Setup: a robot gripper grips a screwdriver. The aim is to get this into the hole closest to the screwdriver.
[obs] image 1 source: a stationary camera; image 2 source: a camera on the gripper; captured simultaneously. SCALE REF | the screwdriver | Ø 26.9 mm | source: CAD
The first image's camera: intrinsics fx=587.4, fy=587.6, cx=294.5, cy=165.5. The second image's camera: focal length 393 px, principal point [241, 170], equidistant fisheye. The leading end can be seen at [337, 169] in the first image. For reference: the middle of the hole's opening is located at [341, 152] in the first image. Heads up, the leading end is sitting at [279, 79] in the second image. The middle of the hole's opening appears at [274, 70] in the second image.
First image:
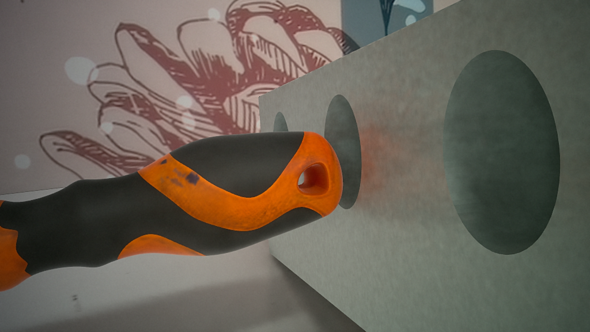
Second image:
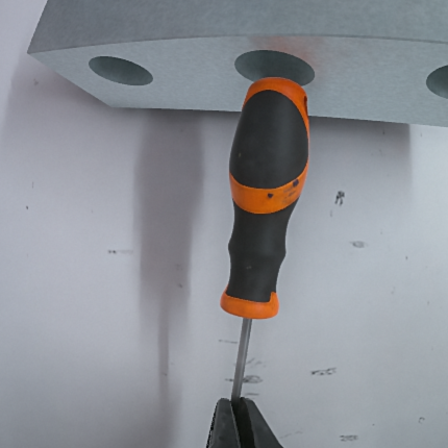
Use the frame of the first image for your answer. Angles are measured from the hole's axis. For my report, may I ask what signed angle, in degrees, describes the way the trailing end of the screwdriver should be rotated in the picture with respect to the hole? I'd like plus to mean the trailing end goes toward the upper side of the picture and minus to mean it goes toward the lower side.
+8°
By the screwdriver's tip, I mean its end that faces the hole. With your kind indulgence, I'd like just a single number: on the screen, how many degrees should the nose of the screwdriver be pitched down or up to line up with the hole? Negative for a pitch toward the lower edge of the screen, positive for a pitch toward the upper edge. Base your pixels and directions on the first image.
-8°
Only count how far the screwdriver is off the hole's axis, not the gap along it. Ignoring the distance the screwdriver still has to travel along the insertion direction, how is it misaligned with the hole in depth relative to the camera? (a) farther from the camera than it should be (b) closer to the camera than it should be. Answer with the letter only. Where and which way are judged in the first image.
b
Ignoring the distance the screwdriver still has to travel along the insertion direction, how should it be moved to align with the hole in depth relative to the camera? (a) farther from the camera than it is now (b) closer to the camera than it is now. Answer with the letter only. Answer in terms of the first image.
a
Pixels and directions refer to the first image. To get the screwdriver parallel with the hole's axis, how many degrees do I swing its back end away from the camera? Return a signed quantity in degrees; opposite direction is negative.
-1
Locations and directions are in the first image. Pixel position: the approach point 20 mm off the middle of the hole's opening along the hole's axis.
[261, 158]
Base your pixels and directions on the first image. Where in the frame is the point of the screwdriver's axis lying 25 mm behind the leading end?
[237, 192]
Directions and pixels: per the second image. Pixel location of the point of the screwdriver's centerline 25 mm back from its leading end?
[270, 150]
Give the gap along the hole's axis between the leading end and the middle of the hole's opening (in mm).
1.6
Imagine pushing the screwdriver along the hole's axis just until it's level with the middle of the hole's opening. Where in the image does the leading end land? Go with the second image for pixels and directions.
[280, 75]
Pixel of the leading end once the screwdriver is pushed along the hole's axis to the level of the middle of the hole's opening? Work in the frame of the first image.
[343, 168]
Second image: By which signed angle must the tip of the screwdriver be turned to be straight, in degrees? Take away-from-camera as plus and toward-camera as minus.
+8°
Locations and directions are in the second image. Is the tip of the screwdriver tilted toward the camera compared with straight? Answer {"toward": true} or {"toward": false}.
{"toward": true}
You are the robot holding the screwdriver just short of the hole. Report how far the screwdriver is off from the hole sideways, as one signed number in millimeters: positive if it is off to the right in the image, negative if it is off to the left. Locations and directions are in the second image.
+2.2 mm
